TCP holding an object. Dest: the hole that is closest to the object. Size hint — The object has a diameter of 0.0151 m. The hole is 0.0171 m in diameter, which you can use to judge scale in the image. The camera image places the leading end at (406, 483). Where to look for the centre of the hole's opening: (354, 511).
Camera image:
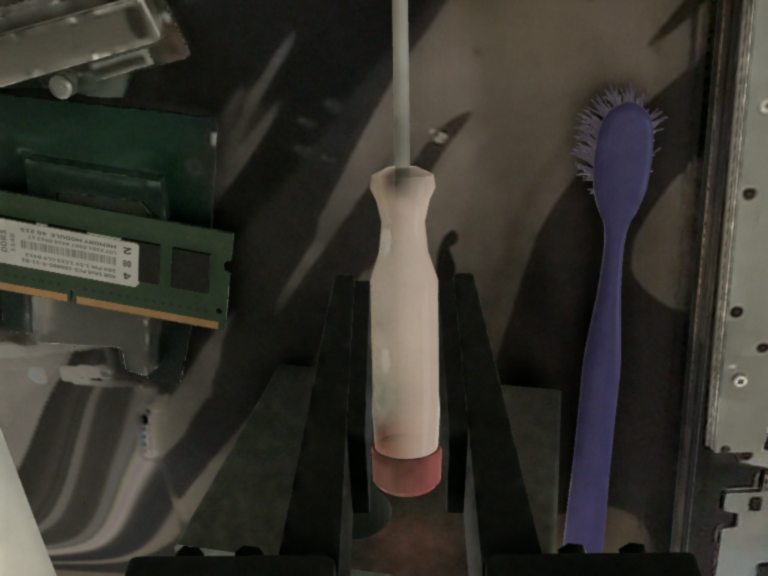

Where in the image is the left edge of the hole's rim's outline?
(316, 513)

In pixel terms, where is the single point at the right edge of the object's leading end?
(440, 482)

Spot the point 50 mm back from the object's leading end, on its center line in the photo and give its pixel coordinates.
(403, 258)

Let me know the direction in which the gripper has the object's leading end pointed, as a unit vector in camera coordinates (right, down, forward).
[0.02, 0.97, 0.23]

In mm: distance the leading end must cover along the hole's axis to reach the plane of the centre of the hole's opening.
10.8 mm

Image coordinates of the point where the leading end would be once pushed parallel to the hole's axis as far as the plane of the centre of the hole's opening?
(407, 521)

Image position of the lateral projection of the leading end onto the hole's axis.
(352, 474)

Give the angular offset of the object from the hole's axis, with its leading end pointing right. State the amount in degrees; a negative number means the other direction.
-1

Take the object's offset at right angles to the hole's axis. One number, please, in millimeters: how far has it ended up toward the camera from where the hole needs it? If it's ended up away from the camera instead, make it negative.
+3.8 mm

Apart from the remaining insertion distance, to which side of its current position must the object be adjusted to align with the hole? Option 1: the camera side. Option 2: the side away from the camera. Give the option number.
2

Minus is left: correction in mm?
-12.0 mm

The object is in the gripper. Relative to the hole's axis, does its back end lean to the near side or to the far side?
far side
